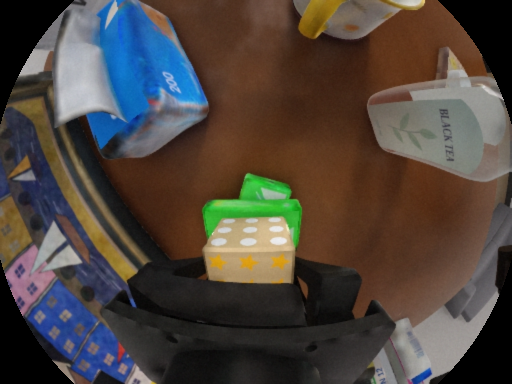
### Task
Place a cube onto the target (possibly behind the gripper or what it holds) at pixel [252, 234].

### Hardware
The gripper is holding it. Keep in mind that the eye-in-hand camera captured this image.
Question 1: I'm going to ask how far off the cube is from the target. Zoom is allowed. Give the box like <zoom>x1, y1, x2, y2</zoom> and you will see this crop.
<zoom>140, 150, 310, 320</zoom>
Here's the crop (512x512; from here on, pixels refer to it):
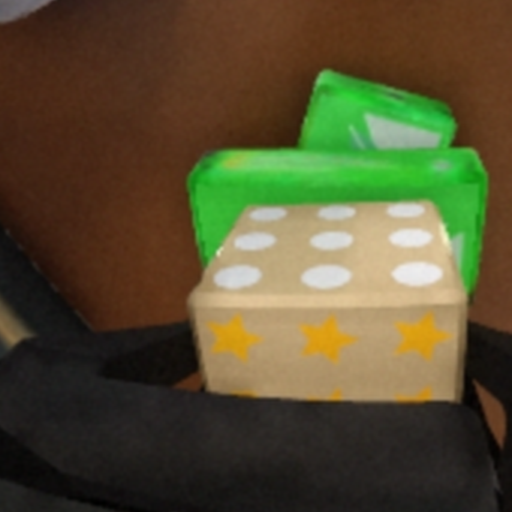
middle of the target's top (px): (337, 254)
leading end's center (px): (343, 287)
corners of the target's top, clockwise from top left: (188, 180), (487, 179), (472, 313), (210, 311)
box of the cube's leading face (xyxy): [243, 199, 435, 360]
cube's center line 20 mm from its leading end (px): (339, 324)
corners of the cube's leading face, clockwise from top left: (243, 204), (435, 199), (432, 357), (263, 360)
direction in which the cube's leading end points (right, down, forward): [0.04, -0.20, 0.98]
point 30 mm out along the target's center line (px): (331, 320)
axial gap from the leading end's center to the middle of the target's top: 5.3 mm
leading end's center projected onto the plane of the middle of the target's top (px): (343, 277)
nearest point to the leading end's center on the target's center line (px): (336, 264)
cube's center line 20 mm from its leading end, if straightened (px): (340, 333)
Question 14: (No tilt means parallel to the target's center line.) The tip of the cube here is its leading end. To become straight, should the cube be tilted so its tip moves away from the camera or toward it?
It should be tilted so its tip moves toward the camera.
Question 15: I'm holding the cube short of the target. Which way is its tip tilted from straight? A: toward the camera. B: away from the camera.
B
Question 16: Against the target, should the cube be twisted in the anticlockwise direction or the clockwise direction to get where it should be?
clockwise
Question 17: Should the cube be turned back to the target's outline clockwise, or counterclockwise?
clockwise
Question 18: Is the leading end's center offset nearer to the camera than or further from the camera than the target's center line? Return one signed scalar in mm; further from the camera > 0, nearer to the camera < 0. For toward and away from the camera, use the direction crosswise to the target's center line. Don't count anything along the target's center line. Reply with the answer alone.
8.1
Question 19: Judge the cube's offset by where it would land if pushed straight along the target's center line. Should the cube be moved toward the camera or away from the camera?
toward the camera
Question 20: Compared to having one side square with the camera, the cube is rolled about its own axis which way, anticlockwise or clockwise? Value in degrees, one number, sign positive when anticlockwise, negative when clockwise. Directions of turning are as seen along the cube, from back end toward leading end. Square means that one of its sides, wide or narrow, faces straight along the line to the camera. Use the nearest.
8
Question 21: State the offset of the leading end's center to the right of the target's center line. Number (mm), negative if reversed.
2.3
